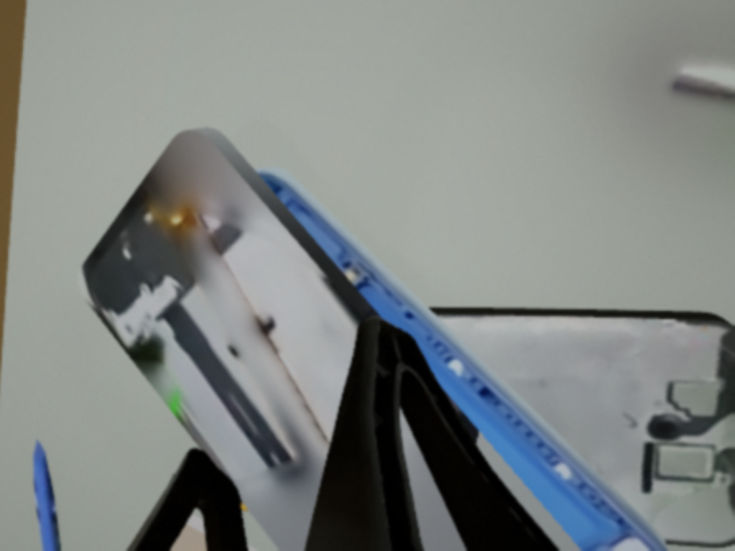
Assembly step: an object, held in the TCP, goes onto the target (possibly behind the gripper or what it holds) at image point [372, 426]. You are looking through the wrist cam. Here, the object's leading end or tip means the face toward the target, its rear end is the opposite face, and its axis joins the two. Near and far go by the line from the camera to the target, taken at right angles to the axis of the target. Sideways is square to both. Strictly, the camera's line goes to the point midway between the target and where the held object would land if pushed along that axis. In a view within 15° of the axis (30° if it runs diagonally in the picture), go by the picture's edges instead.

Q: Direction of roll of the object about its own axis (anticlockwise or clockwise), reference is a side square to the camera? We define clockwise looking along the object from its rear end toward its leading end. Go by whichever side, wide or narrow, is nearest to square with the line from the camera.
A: clockwise

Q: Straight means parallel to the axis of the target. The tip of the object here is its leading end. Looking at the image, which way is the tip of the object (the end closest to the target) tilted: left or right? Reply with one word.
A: right

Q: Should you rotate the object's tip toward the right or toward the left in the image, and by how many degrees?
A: Toward the left, 1.7°

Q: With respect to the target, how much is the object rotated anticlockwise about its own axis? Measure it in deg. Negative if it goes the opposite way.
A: -5.8

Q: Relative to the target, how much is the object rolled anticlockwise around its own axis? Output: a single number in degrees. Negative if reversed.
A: -5.8

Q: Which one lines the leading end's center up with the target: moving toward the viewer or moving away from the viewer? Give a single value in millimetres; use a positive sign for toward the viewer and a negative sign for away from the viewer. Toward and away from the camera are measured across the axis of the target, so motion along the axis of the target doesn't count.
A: -11

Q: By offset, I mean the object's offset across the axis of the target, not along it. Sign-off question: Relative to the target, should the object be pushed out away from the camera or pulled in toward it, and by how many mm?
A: Out away from the camera, 11 mm

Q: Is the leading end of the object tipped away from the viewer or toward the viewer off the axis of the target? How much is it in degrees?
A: 9.1° toward

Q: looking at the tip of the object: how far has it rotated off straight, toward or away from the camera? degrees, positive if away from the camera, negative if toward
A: -9.1°
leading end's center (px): (302, 406)
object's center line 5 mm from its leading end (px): (294, 417)
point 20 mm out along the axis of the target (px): (357, 460)
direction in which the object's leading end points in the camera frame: [0.42, -0.28, 0.87]
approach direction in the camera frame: [0.33, -0.16, 0.93]
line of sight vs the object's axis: 43.1°
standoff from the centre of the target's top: 30 mm
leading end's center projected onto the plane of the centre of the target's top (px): (334, 365)
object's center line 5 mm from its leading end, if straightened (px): (296, 415)
